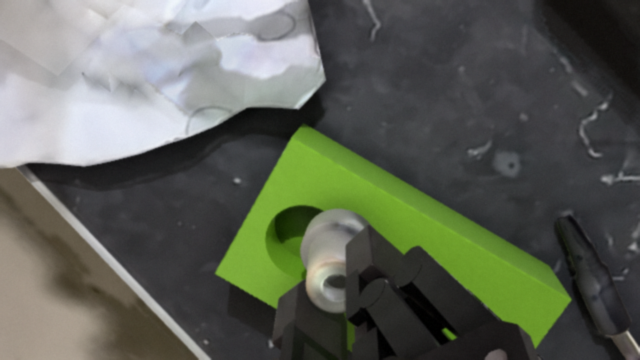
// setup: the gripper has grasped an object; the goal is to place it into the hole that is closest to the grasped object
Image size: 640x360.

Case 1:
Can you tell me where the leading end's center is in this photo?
(341, 241)
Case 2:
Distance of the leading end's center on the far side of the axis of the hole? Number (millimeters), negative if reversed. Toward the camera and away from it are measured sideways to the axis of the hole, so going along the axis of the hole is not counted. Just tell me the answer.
-4.7
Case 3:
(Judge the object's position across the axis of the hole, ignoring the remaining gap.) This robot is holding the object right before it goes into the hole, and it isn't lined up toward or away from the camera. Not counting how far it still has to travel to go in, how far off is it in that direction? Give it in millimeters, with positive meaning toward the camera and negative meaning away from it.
+4.7 mm
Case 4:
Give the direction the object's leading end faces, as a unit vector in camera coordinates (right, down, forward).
[0.17, -0.35, 0.92]
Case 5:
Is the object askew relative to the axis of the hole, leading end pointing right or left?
Right
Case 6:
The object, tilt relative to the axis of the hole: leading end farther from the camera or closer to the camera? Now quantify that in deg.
8 deg closer
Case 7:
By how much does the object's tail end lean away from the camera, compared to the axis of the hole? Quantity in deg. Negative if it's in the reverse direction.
8
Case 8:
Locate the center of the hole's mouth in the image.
(304, 243)
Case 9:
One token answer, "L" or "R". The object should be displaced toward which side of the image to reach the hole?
L
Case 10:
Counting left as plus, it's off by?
-9.8 mm
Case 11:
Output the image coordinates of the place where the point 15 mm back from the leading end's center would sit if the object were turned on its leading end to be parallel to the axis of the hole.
(337, 259)
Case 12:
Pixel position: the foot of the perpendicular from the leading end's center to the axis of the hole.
(303, 246)
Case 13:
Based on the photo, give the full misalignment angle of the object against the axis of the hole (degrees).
9
